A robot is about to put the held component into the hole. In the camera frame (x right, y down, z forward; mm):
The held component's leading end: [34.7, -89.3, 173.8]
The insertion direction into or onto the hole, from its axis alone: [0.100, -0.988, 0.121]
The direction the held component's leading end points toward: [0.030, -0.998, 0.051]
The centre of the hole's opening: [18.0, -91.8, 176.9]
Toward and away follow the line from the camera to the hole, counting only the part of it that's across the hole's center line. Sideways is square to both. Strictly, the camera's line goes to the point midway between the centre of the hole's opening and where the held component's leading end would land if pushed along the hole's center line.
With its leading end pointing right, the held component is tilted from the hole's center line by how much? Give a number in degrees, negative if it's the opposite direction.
-4

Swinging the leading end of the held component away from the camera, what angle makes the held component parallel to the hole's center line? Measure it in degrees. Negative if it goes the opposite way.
4

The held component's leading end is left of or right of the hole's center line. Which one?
Right

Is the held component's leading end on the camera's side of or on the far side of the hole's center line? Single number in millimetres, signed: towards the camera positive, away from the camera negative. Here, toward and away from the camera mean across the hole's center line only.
1
